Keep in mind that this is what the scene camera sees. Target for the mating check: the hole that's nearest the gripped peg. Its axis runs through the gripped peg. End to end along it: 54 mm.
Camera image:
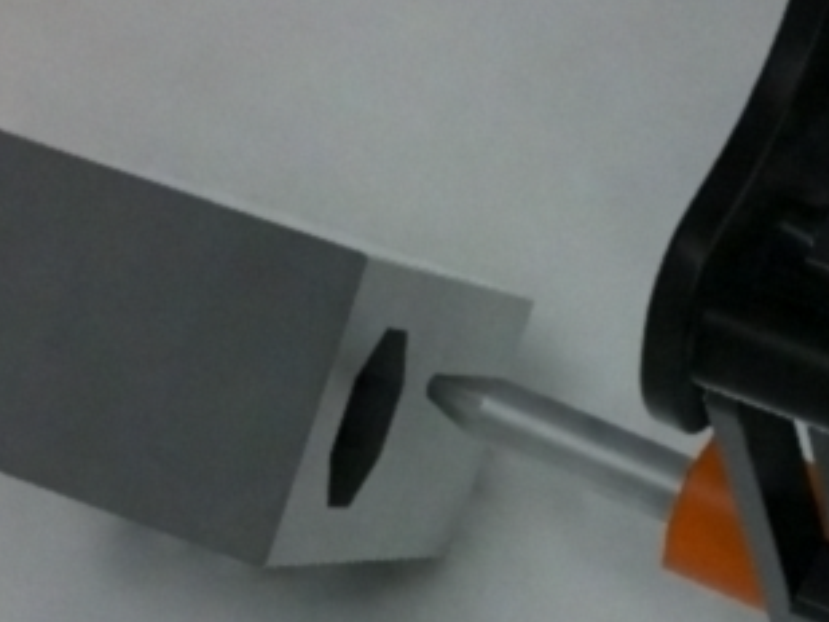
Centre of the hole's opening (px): [367, 418]
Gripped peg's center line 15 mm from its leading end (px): [581, 448]
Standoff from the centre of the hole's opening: 2.2 mm

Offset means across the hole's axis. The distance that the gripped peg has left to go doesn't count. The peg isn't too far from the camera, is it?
Yes, it is.

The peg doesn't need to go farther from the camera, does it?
No, it doesn't.
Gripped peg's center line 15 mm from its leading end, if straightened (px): [587, 439]
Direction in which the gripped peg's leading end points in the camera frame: [-0.86, -0.39, 0.32]

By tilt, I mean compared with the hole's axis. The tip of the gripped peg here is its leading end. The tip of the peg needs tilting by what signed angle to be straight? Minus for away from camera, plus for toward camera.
+4°

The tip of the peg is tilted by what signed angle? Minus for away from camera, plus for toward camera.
-4°
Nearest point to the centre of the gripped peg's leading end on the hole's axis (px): [390, 427]

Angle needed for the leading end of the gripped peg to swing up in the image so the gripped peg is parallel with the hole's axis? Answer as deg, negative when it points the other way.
-4

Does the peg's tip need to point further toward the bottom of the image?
Yes
